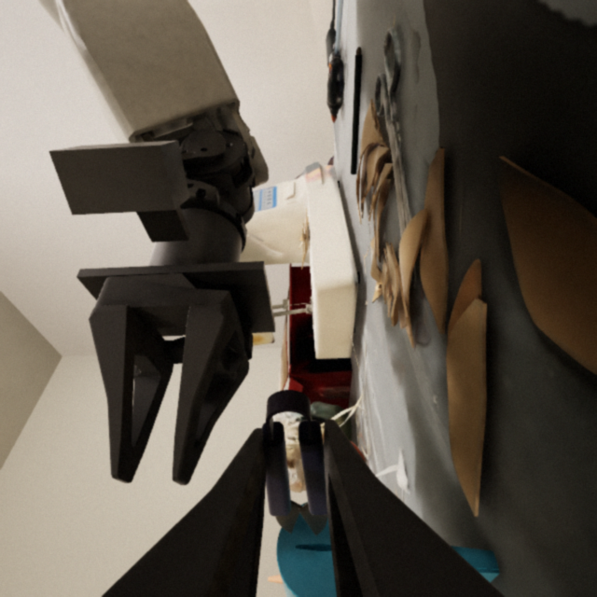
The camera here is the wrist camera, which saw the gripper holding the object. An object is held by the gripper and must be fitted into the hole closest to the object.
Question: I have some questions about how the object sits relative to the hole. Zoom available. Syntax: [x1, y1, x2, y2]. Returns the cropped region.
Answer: [240, 440, 370, 570]
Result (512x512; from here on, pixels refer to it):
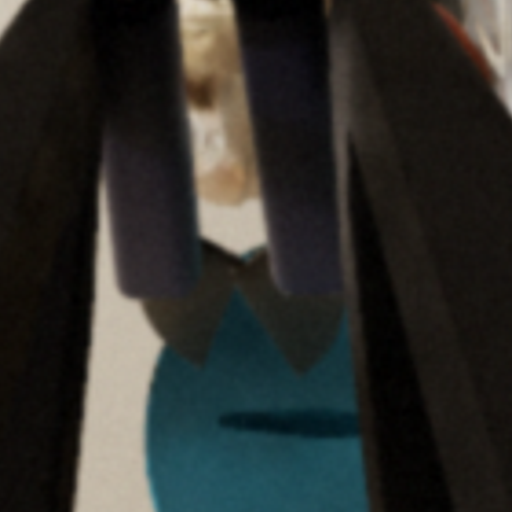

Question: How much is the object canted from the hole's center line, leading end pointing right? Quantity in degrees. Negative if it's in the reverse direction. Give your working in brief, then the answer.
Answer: Leading end at [250, 373]
50 mm back along its center line: [227, 181]
If it were straight, that would be at [229, 176]
The difference has a component of 1.5 px left
At about 10.84 px/mm, that's 1.5 / 10.84 = 0.1 mm
Its back end leans asin(0.1 / 50) = 0° that way
=> 0

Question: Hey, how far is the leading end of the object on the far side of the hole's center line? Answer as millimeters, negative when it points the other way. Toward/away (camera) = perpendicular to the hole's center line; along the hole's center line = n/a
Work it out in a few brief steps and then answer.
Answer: Leading end at [250, 373], hole at [319, 423]
Gap along the axis ≈ 3.0 mm
Pushed straight in, it lands at [251, 383]
Its miss has a component of 44.8 px to the far side
Scale that way ≈ 10.25 px/mm
Offset = 44.8 / 10.25 = 4.4 mm
=> 4.4
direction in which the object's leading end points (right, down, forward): [0.05, 0.78, 0.62]
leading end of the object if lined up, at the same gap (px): [318, 414]
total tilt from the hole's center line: 0 deg
